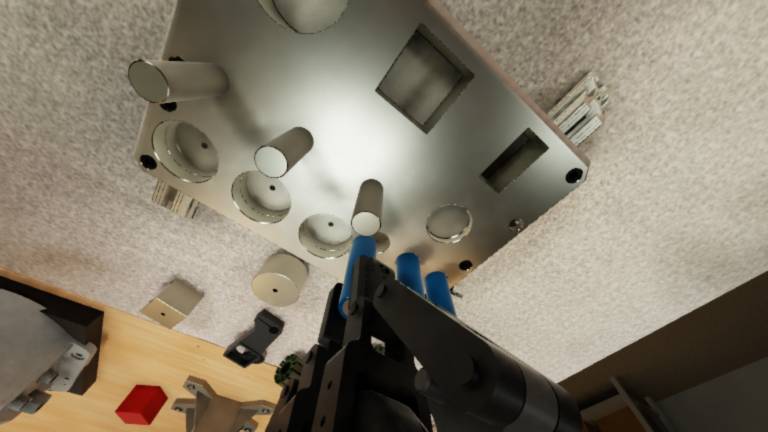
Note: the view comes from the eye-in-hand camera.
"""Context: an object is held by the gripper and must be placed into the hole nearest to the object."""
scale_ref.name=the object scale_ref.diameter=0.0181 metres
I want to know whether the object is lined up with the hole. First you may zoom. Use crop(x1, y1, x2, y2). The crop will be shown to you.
crop(310, 190, 410, 290)
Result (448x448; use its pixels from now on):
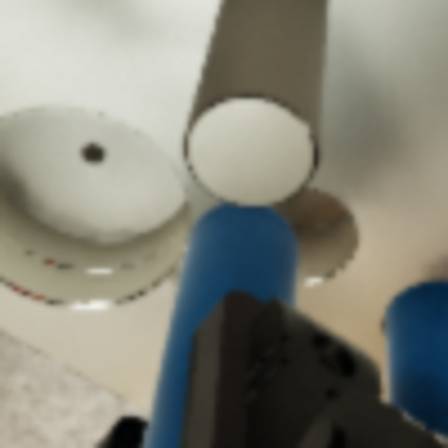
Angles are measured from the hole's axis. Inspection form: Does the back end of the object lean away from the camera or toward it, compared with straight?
The back end leans 6.1° toward the camera.
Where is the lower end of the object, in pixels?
x=243, y=247
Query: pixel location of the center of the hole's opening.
x=300, y=236
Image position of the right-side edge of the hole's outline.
x=356, y=243
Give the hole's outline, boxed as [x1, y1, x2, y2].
[245, 190, 356, 281]
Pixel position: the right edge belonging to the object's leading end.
x=298, y=253
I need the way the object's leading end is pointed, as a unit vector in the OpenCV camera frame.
[0.00, -0.40, 0.92]
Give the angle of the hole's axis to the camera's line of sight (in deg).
35.7 degrees
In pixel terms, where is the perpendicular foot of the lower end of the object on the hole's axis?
x=299, y=247
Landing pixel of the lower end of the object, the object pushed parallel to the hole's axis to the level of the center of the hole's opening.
x=245, y=236
